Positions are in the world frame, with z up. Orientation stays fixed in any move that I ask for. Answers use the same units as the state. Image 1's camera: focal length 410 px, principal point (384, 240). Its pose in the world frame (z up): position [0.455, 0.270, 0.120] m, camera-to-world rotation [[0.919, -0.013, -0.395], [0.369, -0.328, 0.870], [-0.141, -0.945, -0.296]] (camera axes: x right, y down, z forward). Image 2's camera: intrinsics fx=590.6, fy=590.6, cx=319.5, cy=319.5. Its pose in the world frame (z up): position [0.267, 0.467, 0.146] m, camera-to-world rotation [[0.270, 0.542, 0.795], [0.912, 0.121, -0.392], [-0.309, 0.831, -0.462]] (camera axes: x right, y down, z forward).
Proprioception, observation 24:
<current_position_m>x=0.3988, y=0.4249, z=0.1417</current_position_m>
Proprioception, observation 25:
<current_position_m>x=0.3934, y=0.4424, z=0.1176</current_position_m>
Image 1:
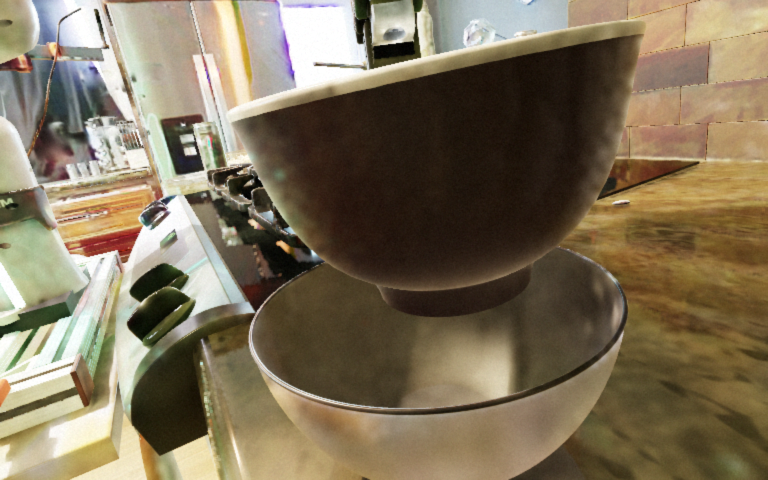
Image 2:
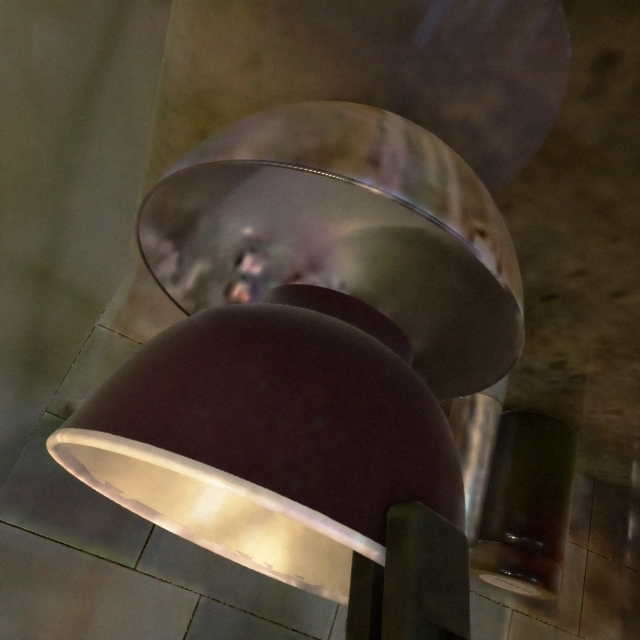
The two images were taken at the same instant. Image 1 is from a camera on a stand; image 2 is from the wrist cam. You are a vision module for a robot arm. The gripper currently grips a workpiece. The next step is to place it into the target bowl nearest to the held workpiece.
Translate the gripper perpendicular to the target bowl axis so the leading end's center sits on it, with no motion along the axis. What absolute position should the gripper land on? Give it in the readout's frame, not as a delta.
x=0.3842, y=0.4389, z=0.1176

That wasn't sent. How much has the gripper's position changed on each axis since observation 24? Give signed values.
x=-0.0054, y=0.0175, z=-0.0241

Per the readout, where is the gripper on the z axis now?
0.1176

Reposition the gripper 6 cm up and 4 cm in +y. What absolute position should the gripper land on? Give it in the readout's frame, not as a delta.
x=0.3934, y=0.4824, z=0.1776
